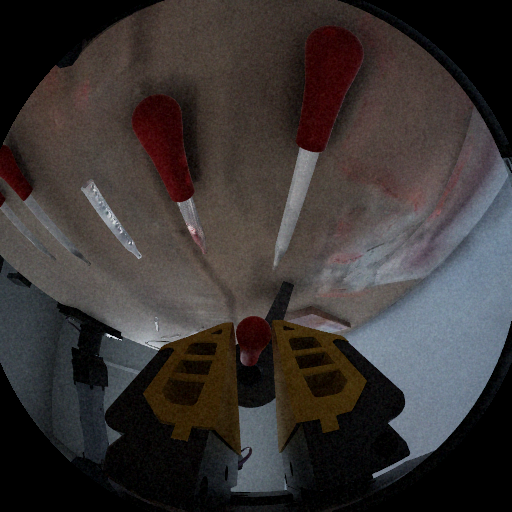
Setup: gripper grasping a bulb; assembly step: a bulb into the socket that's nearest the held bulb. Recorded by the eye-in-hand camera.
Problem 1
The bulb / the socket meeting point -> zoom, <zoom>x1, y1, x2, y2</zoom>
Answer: <zoom>200, 310, 300, 410</zoom>
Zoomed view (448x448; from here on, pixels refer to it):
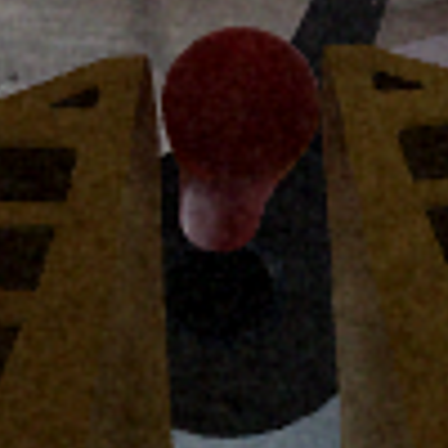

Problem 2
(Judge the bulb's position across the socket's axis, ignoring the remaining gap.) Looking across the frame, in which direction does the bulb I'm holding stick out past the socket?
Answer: To the left.

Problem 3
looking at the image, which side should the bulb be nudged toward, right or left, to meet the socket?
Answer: right

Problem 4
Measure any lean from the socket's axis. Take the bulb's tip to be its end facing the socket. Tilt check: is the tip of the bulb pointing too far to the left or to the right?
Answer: left

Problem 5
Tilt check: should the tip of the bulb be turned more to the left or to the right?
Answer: right

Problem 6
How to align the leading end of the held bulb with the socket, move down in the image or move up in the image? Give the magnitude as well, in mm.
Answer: down, 10.2 mm

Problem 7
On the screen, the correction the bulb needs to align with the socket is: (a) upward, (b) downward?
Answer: (b) downward

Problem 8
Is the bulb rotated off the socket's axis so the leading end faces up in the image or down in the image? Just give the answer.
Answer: down
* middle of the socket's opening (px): [225, 291]
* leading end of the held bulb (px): [219, 217]
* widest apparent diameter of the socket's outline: 126 px
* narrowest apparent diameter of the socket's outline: 118 px
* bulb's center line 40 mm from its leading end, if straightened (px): [231, 183]
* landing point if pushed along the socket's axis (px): [217, 222]
